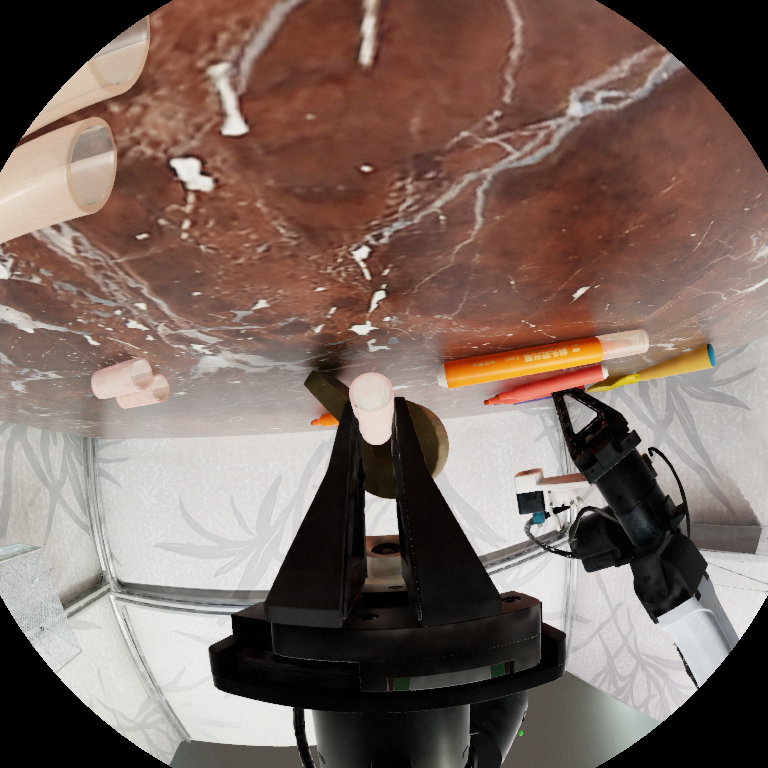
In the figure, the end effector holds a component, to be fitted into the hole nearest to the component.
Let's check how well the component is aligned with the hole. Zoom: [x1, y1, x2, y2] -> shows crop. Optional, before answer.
[300, 340, 460, 500]
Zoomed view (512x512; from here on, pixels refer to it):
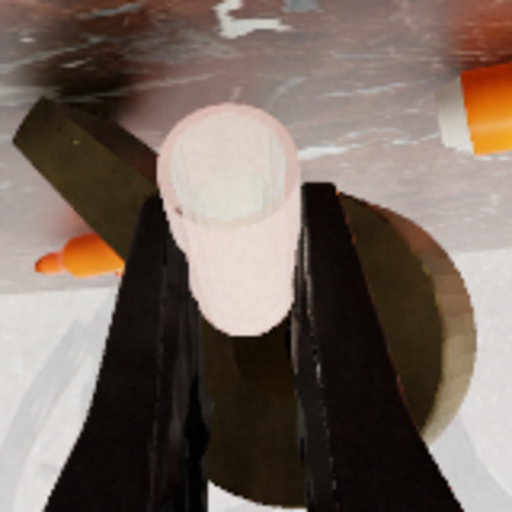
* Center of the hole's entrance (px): (282, 347)
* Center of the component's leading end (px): (245, 284)
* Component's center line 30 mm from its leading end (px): (230, 189)
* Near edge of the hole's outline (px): (334, 345)
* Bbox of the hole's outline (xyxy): [233, 294, 333, 401]
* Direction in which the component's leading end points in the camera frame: [0.03, 0.47, 0.88]
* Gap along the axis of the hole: 9.3 mm
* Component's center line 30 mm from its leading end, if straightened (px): (134, 279)
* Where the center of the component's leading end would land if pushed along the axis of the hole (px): (270, 286)
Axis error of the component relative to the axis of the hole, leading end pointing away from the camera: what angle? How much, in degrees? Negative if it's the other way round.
21
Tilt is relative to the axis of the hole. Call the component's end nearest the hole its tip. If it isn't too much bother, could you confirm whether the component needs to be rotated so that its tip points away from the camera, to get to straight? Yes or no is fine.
No
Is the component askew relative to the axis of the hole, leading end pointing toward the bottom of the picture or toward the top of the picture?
Down
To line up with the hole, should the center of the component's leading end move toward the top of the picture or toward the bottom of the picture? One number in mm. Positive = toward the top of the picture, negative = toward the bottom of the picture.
-8.8
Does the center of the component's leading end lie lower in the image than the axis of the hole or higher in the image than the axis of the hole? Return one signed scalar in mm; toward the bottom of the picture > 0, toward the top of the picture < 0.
-8.8
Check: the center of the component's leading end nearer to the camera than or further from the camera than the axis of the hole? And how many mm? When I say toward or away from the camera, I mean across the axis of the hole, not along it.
Further, 1.5 mm
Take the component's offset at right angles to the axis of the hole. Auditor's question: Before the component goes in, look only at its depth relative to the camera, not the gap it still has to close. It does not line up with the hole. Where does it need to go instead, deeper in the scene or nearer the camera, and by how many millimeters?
Nearer the camera, 1.5 mm
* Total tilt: 27°
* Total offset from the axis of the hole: 9.0 mm
